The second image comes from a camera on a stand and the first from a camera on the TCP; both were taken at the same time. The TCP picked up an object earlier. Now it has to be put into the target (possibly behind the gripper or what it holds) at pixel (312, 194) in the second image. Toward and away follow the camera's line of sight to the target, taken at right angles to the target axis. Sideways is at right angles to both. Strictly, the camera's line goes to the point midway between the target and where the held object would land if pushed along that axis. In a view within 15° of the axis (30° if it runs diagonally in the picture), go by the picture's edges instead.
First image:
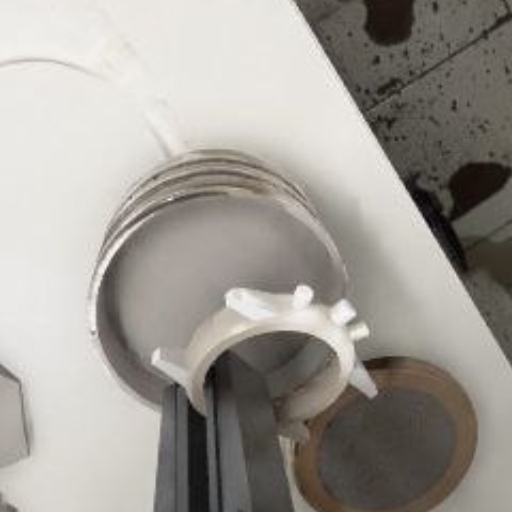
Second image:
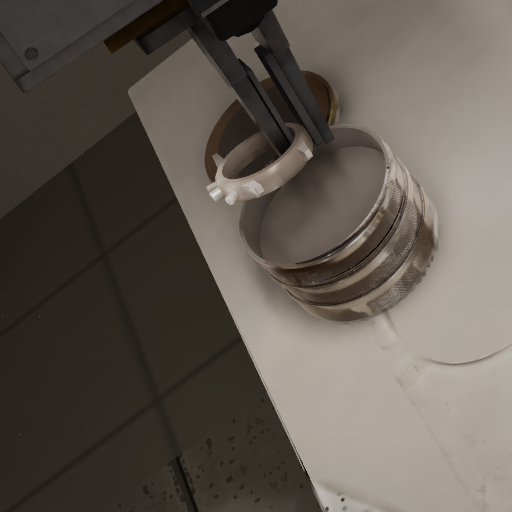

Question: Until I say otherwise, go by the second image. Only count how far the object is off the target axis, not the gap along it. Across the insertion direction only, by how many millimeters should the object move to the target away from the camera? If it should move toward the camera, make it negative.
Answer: -9 mm

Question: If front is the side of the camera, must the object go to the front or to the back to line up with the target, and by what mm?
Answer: To the front, 9 mm.

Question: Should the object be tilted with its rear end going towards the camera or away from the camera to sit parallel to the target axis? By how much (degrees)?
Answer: Towards, 15 deg

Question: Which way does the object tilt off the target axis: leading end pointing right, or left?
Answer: Left

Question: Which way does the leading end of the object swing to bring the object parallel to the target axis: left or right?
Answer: Right

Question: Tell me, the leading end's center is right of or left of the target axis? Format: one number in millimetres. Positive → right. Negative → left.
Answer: -6

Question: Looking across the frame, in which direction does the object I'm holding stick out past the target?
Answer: To the left.
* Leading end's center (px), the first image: (267, 350)
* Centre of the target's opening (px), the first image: (222, 311)
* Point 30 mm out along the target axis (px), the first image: (227, 378)
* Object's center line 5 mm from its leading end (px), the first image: (270, 366)
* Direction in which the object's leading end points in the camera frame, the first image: [-0.19, -0.53, 0.83]
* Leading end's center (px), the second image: (269, 170)
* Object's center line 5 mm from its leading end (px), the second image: (263, 160)
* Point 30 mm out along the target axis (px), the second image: (271, 147)
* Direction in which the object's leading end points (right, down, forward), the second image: [0.50, 0.75, 0.43]
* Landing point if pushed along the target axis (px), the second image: (290, 194)
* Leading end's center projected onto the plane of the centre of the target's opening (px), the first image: (261, 318)
